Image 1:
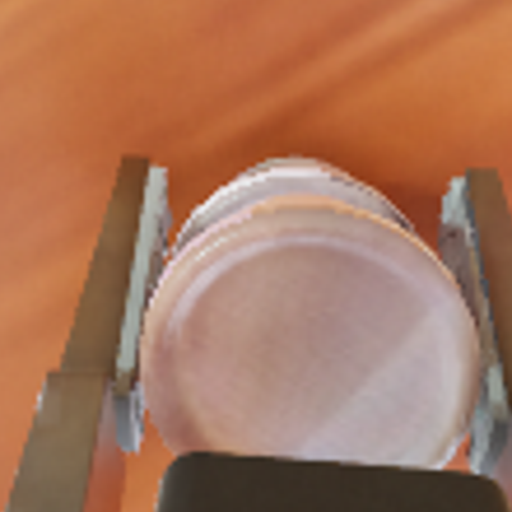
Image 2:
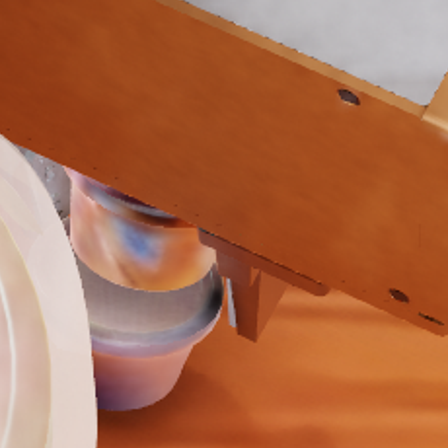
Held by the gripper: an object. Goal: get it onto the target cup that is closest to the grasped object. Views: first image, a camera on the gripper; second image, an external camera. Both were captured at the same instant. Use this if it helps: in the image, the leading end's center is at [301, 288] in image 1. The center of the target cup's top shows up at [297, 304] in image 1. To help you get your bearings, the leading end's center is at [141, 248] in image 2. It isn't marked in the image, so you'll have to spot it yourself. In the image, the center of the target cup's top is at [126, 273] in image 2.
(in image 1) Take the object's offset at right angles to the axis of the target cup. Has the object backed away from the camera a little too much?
No
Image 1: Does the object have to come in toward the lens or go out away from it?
out
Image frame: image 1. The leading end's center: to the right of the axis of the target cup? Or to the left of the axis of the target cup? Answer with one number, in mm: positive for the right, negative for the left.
+0.7
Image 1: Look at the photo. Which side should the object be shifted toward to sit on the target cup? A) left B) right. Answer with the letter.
A
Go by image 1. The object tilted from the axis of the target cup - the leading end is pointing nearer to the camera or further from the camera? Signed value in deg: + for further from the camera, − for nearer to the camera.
+4
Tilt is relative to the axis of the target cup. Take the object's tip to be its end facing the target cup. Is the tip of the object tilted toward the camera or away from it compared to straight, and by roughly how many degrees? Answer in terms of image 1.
Away from the camera, 4°
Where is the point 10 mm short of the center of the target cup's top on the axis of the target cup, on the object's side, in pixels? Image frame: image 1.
[299, 338]
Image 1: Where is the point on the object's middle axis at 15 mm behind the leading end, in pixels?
[304, 334]
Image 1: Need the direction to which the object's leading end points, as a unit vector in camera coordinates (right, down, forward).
[0.12, -0.20, 0.97]
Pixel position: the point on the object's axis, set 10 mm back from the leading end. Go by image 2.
[150, 209]
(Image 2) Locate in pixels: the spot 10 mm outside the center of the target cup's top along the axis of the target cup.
[134, 236]
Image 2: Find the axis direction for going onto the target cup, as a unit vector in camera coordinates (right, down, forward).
[-0.21, 0.75, 0.62]
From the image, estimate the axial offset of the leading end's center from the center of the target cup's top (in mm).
3.8
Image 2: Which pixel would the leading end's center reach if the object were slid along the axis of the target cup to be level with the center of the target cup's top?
[138, 261]
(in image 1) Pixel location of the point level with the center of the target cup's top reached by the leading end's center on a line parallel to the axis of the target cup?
[300, 277]
